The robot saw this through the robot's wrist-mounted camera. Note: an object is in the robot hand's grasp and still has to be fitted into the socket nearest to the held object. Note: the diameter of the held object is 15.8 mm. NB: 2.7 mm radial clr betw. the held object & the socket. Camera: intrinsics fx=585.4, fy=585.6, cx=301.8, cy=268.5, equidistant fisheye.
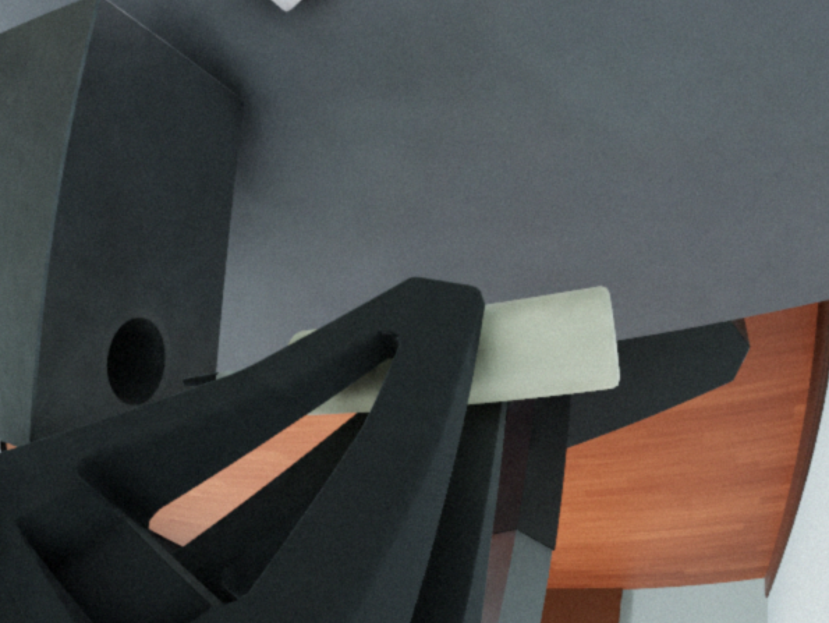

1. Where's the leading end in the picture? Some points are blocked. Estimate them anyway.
(185, 382)
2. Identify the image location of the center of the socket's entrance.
(137, 361)
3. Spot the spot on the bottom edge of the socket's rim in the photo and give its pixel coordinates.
(131, 405)
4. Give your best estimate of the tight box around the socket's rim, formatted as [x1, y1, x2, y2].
[107, 317, 165, 405]
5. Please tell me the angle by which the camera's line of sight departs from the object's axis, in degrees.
47.1
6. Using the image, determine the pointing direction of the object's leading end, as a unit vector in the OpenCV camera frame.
[-0.85, 0.17, 0.50]
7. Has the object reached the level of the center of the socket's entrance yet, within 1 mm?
no
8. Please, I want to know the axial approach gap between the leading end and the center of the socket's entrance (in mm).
17.5
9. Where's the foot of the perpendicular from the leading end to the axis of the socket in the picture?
(196, 369)
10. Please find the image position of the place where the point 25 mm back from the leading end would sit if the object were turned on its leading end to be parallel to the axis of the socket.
(288, 396)
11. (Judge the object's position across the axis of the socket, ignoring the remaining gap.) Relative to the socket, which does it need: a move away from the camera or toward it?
away
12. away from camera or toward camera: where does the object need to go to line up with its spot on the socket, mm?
away from camera, 3.6 mm
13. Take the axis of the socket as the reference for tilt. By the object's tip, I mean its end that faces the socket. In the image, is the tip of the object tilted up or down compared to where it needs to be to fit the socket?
down
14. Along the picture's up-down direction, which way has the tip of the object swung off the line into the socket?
Downward
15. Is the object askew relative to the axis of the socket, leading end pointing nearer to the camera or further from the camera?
further
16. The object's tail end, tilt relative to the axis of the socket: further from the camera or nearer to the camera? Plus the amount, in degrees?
7.3° nearer
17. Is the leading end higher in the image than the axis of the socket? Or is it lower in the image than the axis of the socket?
lower
